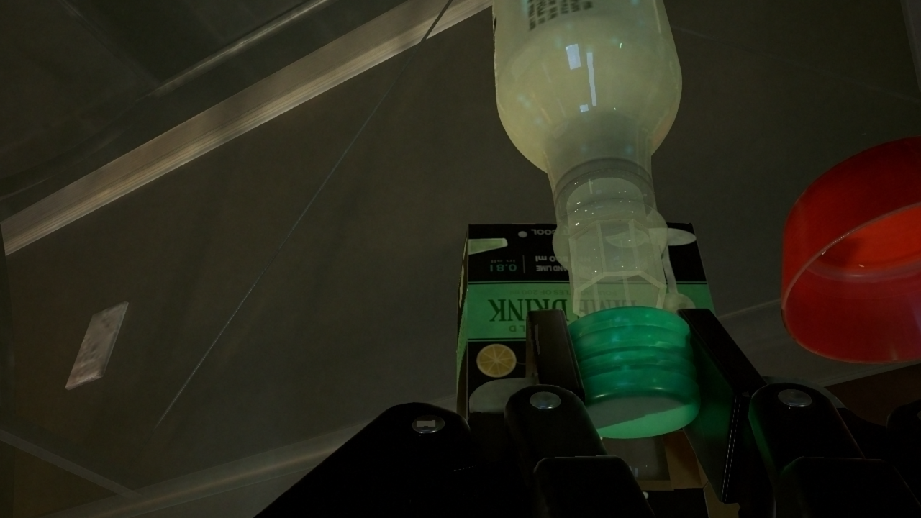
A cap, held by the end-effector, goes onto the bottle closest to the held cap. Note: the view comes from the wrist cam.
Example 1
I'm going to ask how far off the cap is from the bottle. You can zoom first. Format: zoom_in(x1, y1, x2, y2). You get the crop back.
zoom_in(500, 230, 750, 480)
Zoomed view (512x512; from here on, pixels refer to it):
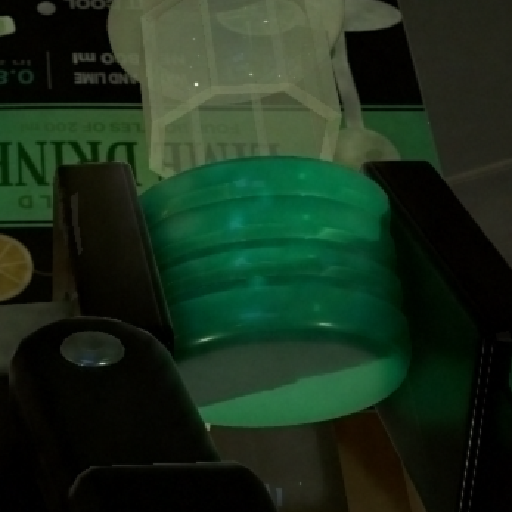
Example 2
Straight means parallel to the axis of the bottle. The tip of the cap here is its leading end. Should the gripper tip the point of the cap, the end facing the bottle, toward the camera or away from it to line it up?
Away from it
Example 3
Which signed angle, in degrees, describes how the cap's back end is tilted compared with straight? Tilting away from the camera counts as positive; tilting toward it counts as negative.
+8°
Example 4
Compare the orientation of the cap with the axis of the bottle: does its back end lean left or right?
left
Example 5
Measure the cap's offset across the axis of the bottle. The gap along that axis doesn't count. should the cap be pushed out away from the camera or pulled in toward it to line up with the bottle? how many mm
pushed out away from the camera, 2.9 mm
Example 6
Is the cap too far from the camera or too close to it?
Too close to the camera, by 2.9 mm.
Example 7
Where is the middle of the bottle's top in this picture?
(243, 142)
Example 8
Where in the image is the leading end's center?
(253, 213)
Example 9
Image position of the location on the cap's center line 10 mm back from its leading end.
(264, 309)
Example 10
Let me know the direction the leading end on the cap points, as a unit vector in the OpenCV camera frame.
[0.01, -0.85, 0.52]
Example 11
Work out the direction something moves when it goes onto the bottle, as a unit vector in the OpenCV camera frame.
[0.01, -0.77, 0.64]
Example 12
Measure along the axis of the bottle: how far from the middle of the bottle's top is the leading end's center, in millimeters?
10.7 mm
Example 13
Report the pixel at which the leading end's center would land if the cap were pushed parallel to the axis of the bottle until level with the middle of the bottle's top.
(241, 125)
